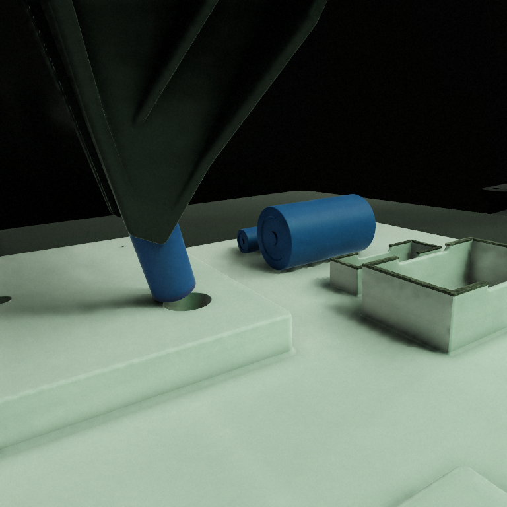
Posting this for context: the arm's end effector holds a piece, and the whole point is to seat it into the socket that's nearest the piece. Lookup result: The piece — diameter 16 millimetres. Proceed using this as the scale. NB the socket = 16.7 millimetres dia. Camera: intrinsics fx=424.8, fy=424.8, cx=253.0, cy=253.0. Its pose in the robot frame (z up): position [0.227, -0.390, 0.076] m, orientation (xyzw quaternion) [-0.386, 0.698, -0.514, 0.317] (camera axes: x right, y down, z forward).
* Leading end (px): x=174, y=288
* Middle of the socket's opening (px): x=187, y=301
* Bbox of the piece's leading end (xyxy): [152, 274, 196, 303]
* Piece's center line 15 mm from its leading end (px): x=162, y=254
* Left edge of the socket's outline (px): x=162, y=303
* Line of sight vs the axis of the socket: 69°
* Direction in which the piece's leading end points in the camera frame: [0.16, 0.81, 0.56]
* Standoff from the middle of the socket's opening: 4.0 mm
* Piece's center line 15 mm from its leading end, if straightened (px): x=170, y=247
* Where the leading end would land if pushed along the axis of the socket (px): x=175, y=299
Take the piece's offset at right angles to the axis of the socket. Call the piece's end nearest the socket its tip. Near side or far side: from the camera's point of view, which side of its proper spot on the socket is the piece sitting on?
Far side
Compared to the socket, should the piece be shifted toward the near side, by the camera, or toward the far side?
Toward the near side, 3.3 mm.
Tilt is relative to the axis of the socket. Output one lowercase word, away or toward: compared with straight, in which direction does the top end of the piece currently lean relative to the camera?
toward
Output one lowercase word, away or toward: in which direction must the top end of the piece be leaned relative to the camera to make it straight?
away
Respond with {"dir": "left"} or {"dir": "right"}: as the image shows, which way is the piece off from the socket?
{"dir": "left"}
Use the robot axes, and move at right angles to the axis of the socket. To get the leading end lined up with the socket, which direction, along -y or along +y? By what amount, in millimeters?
-y, 2.9 mm
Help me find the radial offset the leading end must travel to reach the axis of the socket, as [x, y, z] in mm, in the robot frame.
[-4.4, -2.9, 0.0]
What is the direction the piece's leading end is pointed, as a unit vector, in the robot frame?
[0.22, -0.26, -0.94]
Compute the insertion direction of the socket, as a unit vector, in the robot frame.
[0.00, 0.00, -1.00]
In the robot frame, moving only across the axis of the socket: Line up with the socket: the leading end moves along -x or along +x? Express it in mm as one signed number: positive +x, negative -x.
-4.4
